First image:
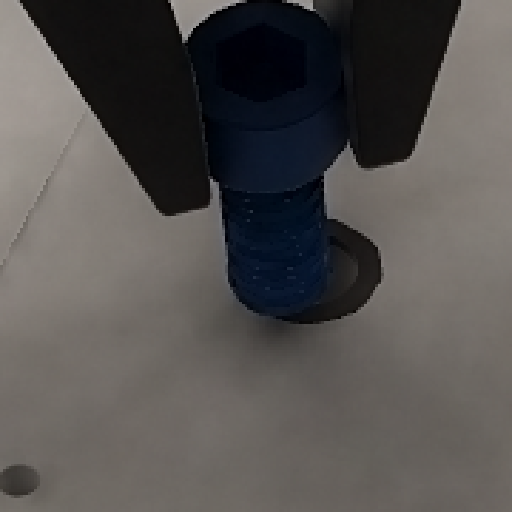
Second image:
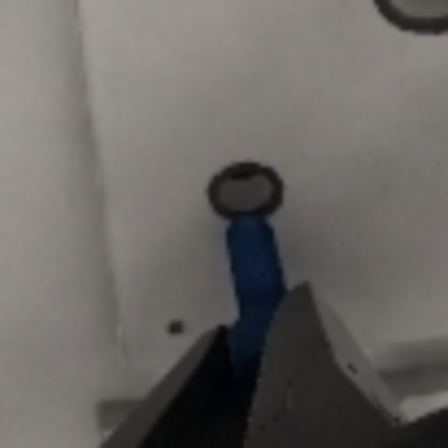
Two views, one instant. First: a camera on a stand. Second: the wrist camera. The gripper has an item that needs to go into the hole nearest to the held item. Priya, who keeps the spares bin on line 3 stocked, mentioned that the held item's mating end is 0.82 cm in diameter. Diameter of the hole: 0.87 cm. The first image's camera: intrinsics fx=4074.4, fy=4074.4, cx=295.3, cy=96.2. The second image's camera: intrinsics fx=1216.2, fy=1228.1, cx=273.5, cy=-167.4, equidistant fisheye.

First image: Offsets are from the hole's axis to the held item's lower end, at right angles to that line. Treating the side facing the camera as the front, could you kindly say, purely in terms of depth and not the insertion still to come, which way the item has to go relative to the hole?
Toward the back
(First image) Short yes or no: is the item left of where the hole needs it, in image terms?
Yes
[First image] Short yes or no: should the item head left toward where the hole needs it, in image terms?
No
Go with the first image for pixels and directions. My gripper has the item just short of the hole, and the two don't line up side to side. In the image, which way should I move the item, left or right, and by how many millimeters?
Right, 1.9 mm
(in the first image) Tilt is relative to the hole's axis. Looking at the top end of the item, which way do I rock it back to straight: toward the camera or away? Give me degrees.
Away from the camera, 12°
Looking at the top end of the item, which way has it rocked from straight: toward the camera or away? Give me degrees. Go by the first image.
Toward the camera, 12°
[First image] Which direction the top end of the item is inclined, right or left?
It is inclined to the left.
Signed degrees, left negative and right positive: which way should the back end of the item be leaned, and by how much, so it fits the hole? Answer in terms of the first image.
+2°
